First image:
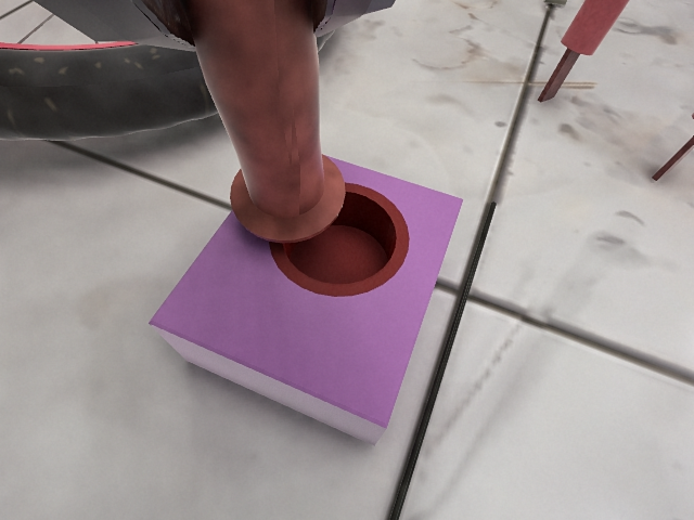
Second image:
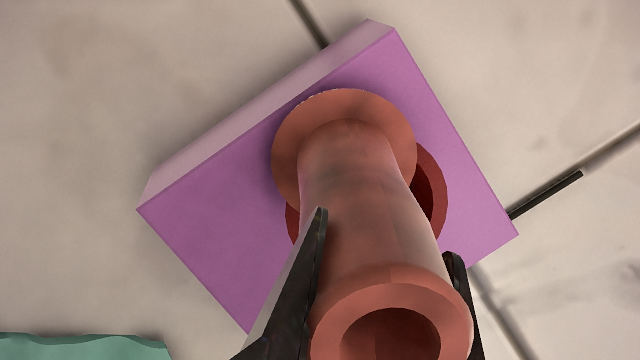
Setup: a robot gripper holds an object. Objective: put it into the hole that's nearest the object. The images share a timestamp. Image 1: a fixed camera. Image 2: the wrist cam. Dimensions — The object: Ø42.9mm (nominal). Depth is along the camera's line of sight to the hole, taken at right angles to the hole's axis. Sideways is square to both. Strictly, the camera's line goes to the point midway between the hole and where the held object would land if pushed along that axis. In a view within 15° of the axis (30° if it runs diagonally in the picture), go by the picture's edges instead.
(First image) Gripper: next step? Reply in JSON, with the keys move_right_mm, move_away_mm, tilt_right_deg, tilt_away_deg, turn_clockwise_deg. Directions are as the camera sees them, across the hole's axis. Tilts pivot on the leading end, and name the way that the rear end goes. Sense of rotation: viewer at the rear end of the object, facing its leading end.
{"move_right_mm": 18.3, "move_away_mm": -13.9, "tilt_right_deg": 2, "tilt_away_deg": 6, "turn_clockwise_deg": 0}
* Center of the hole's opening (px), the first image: (339, 234)
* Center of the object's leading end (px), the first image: (288, 194)
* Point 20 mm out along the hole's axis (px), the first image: (340, 199)
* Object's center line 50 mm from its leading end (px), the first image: (265, 85)
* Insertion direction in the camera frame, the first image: [-0.03, 0.53, 0.85]
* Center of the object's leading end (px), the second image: (343, 156)
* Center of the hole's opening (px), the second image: (367, 209)
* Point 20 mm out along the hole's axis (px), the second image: (381, 235)
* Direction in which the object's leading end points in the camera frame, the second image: [-0.05, -0.40, 0.91]
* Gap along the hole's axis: 0.82 cm
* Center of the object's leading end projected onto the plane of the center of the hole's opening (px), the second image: (339, 149)
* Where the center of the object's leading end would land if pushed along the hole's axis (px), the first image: (290, 208)

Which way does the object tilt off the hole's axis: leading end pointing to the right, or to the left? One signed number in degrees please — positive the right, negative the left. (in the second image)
6

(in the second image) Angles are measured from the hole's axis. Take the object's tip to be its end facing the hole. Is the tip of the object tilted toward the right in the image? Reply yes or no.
yes
